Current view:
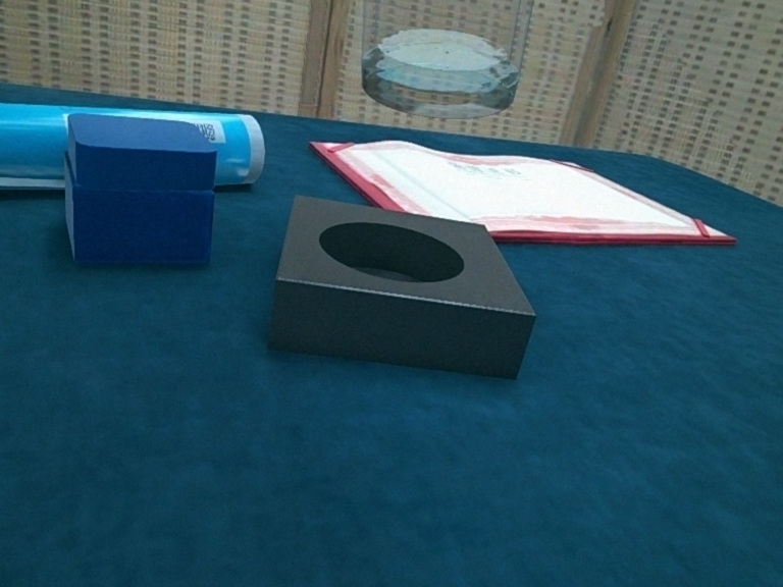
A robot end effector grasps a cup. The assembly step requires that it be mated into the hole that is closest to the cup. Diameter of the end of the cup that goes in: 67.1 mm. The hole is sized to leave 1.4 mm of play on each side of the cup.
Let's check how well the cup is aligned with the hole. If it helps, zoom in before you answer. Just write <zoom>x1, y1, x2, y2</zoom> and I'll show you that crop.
<zoom>180, 0, 640, 460</zoom>
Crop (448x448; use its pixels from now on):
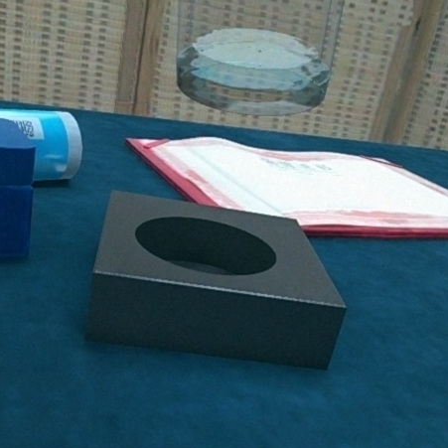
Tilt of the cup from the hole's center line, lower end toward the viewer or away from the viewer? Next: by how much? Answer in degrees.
13° away
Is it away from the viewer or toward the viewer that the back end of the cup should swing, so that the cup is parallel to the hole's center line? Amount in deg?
13° away
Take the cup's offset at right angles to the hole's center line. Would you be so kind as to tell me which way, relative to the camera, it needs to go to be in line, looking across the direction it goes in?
Toward the camera
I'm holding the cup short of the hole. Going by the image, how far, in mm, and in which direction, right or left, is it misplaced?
5.4 mm, right
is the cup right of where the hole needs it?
yes
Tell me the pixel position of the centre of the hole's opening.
(206, 243)
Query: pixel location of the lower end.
(250, 86)
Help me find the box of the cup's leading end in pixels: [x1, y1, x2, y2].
[176, 61, 324, 116]
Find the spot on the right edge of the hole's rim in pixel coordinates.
(276, 258)
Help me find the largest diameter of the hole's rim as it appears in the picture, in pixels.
144
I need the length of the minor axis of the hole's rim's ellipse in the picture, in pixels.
52
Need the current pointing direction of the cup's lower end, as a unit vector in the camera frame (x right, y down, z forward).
[-0.07, 0.79, 0.61]
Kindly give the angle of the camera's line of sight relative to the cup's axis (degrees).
70
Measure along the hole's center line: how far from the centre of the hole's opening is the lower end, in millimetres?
75.1 mm
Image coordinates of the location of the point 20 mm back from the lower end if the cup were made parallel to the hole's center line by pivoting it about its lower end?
(260, 39)
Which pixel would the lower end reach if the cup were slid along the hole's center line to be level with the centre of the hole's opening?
(218, 241)
